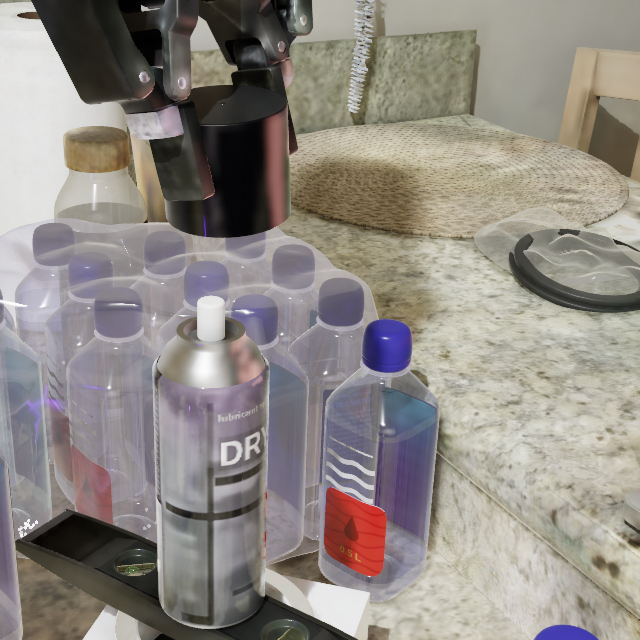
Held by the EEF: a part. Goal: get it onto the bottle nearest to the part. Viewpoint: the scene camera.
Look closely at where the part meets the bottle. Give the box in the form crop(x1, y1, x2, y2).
crop(100, 160, 350, 410)
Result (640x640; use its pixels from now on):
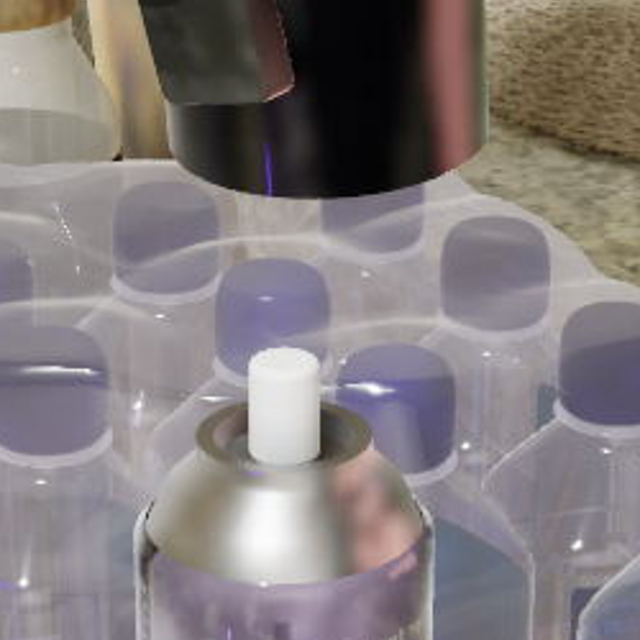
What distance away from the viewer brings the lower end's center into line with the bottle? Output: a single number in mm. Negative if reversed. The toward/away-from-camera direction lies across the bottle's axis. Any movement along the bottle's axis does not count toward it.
2.5
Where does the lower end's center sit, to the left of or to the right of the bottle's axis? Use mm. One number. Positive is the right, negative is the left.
7.5
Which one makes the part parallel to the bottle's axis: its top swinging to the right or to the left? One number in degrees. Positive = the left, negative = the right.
-3
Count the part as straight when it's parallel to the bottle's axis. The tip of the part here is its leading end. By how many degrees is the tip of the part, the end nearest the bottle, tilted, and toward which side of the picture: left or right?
3° to the right
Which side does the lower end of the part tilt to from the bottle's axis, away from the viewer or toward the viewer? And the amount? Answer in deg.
away, 4°
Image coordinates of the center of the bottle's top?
[284, 359]
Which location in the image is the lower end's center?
[329, 133]
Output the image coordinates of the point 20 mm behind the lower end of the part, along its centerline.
[322, 16]
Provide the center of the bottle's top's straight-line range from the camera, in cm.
48.7 cm
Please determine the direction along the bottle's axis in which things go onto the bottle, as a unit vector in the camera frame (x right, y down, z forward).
[-0.04, 0.91, 0.42]
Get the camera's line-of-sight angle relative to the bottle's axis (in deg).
66°
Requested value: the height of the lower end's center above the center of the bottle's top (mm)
40.9 mm
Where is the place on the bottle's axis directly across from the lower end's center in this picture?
[282, 128]
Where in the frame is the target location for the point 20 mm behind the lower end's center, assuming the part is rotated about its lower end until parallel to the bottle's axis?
[329, 14]
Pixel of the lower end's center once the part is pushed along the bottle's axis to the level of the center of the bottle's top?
[329, 365]
